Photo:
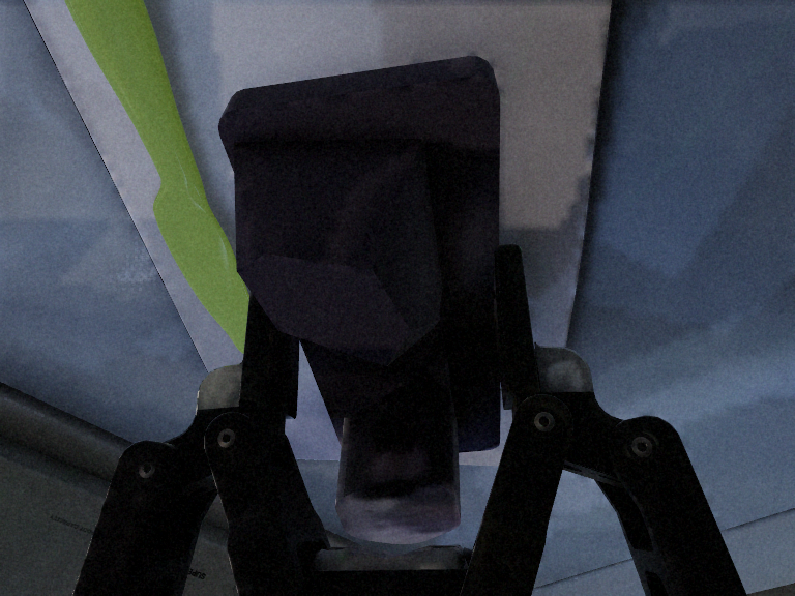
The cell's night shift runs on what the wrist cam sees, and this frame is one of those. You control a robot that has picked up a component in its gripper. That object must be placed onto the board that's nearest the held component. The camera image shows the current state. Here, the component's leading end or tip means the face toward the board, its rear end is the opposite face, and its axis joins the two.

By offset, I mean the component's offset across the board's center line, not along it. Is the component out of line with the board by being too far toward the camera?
Yes
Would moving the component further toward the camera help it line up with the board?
No
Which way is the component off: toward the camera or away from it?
Toward the camera, 5.1 mm.
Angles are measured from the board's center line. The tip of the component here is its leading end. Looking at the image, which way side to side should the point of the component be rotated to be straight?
Right
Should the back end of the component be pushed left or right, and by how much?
Left, 6°
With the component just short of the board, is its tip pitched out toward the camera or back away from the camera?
Out toward the camera
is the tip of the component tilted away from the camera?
no
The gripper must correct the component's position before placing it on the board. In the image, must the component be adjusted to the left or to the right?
To the left
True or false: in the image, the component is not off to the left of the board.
True
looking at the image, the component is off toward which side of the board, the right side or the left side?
the right side
